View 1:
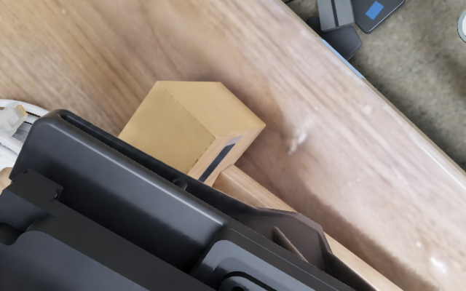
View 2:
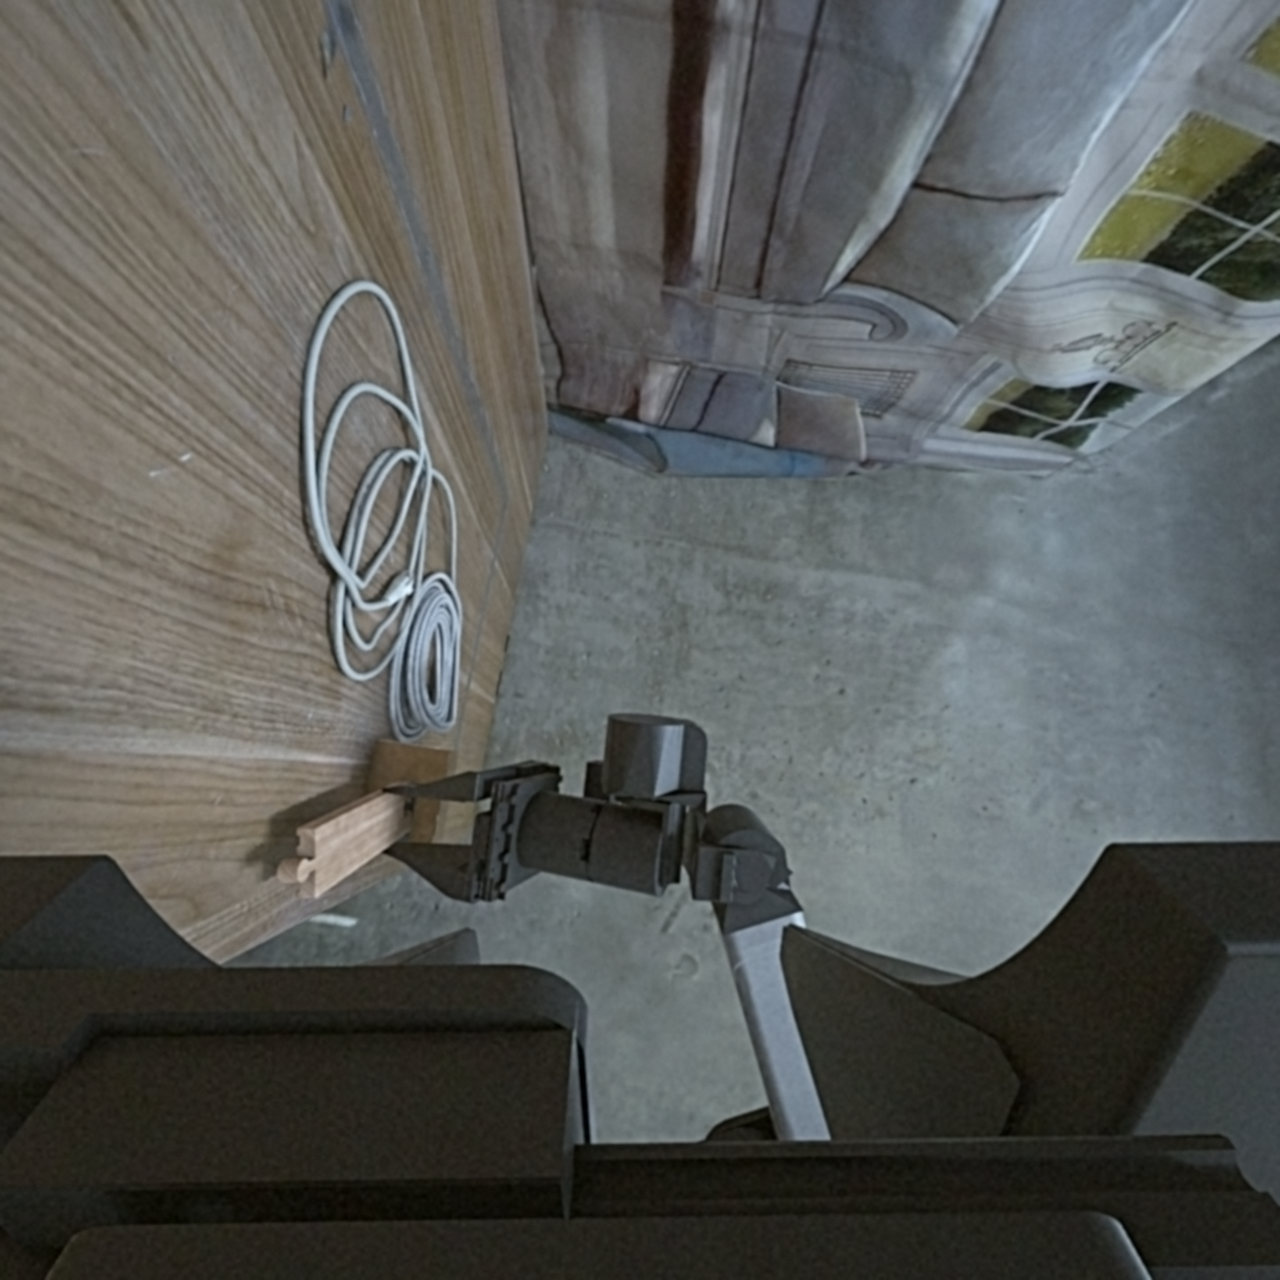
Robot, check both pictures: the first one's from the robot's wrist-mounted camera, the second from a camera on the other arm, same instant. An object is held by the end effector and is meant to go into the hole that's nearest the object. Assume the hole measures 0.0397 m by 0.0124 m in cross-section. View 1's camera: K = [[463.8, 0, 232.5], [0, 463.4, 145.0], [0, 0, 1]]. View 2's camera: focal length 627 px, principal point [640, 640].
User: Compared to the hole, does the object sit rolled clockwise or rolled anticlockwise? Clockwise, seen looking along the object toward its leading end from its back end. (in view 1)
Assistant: Anticlockwise
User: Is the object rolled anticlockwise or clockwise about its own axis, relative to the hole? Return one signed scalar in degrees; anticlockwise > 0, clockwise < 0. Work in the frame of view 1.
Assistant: 10
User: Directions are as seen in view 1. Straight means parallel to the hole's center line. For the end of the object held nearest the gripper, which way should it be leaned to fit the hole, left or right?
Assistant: left
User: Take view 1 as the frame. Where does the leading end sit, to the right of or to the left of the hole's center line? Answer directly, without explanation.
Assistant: Left
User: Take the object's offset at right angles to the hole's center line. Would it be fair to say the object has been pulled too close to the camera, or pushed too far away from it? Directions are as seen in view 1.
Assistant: pushed
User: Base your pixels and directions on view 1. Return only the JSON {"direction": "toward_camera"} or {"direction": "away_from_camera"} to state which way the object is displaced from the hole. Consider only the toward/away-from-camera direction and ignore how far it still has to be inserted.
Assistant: {"direction": "away_from_camera"}
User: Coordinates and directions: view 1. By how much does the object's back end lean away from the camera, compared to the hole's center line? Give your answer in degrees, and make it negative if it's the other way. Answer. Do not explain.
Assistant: -1
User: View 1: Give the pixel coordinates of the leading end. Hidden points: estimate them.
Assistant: [207, 198]
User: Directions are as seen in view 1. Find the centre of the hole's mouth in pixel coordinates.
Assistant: [204, 176]
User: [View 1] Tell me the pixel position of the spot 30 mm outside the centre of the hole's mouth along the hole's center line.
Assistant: [252, 223]
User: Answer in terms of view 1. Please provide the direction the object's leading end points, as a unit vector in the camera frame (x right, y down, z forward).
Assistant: [-0.79, -0.58, 0.21]
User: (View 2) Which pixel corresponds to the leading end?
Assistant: [404, 805]
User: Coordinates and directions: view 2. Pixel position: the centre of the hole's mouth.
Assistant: [404, 812]
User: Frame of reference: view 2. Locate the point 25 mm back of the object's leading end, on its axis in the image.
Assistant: [392, 812]
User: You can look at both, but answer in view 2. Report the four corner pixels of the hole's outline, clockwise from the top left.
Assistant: [401, 786], [417, 788], [407, 839], [391, 836]
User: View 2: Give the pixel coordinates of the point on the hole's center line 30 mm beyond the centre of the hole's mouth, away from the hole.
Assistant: [392, 817]
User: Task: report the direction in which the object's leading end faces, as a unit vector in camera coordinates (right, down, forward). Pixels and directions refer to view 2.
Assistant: [-0.01, 0.05, 1.00]
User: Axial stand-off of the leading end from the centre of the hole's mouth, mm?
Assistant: 7.7 mm
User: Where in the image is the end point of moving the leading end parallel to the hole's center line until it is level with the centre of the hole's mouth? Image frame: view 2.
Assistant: [407, 804]
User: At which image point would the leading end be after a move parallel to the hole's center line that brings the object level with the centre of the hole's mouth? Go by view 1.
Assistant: [195, 186]
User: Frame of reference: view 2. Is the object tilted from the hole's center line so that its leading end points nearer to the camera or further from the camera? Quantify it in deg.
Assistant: 5 deg nearer
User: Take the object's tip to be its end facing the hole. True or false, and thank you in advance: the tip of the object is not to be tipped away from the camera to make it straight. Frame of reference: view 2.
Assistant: False
